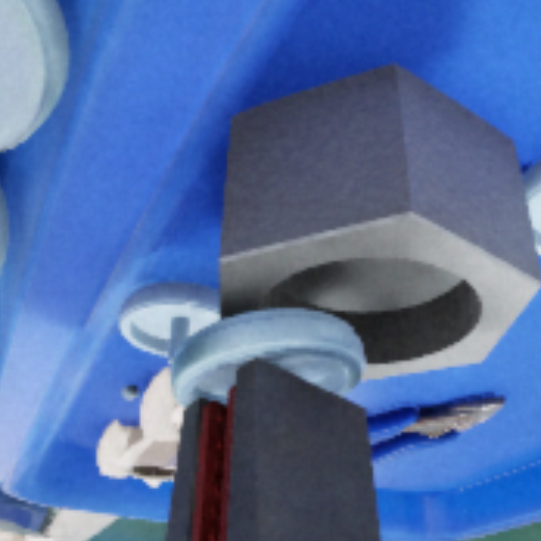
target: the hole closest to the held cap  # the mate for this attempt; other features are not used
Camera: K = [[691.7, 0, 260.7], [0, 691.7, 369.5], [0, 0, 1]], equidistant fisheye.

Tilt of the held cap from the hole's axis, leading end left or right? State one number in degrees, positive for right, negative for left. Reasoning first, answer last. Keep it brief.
Leading end at (264, 352)
10 mm back along its center line: (273, 407)
If it were straight, that would be at (262, 408)
The difference has a component of 10.4 px right
At about 6.17 px/mm, that's 10.4 / 6.17 = 1.7 mm
Its rear end leans asin(1.7 / 10) = 10° that way, so its leading end points left
=> -10

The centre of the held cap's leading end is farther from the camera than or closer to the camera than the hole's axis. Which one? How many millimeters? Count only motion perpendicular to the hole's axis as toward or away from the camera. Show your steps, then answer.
Leading end at (264, 352), hole at (370, 318)
Gap along the axis ≈ 5.4 mm
Pushed straight in, it lands at (266, 323)
Its miss has a component of 5.6 px farther from the camera
Scale that way ≈ 2.76 px/mm
Offset = 5.6 / 2.76 = 2.0 mm
=> 2.0 mm farther

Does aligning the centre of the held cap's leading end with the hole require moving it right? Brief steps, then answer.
Leading end at (264, 352), hole at (370, 318)
Gap along the axis ≈ 5.4 mm
Pushed straight in, it lands at (266, 323)
Its miss has a component of 104.8 px left
Scale that way ≈ 5.93 px/mm
Offset = 104.8 / 5.93 = 17.7 mm
=> yes

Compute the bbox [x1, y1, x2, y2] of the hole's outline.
[259, 257, 481, 364]

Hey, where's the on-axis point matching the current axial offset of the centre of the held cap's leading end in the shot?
(371, 347)

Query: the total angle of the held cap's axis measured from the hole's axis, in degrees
10
